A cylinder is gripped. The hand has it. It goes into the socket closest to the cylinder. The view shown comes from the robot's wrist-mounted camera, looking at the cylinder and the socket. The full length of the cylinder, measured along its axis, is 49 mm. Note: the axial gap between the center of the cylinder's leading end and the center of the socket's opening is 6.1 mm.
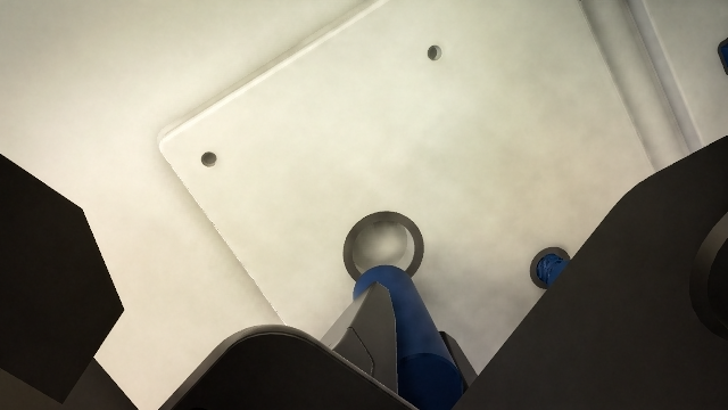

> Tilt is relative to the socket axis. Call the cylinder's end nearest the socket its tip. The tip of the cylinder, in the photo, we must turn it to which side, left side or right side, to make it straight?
left
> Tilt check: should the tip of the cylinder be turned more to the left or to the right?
left
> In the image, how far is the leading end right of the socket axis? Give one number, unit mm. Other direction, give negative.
-1.3
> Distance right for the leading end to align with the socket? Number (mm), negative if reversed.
1.3
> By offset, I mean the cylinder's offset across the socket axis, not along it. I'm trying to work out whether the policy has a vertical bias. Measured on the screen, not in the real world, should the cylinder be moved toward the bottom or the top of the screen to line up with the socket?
Top
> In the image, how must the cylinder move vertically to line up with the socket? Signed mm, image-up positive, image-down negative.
+9.6 mm
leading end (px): [383, 294]
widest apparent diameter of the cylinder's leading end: 63 px
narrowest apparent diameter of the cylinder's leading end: 58 px
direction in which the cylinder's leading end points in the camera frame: [-0.11, -0.25, 0.96]
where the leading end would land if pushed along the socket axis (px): [378, 285]
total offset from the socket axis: 9.7 mm
